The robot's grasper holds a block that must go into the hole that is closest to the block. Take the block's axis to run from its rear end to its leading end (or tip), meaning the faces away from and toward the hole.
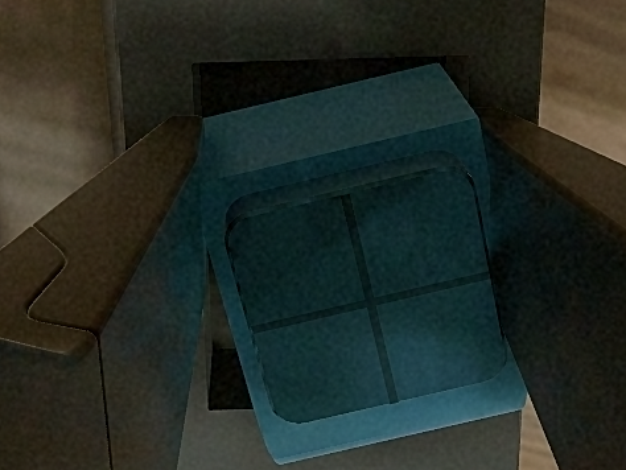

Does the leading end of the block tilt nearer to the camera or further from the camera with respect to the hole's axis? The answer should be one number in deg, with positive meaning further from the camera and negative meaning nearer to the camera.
-0.8

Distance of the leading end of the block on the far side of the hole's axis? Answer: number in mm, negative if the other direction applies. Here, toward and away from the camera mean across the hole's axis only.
+2

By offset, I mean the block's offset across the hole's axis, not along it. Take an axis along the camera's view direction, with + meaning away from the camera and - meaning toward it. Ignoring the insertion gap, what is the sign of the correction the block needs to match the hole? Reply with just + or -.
-

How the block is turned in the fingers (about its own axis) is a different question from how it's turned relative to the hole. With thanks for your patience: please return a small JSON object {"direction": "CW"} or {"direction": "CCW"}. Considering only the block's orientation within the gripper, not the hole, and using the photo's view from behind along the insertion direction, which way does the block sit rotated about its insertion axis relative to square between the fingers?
{"direction": "CCW"}

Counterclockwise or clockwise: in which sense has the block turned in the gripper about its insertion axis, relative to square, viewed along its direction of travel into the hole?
Counterclockwise

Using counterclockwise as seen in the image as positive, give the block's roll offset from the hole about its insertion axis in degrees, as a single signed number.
12.1

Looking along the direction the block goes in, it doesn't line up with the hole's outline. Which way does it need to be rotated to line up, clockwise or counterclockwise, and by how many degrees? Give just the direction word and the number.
clockwise 12.1

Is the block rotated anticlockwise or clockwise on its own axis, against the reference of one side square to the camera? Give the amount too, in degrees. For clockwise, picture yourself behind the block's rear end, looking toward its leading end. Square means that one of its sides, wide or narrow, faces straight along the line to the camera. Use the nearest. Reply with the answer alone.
0.9° clockwise

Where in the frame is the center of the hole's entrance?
(332,242)

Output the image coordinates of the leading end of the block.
(356,253)

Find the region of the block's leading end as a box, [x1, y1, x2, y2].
[196, 61, 500, 425]

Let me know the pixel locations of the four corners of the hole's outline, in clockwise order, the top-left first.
(191,62), (470,55), (457,402), (207,410)

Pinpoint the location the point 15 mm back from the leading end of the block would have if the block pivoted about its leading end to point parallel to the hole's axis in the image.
(370,317)

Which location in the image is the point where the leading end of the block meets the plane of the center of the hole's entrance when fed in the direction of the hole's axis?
(355,249)

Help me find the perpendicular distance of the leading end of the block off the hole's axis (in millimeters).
3
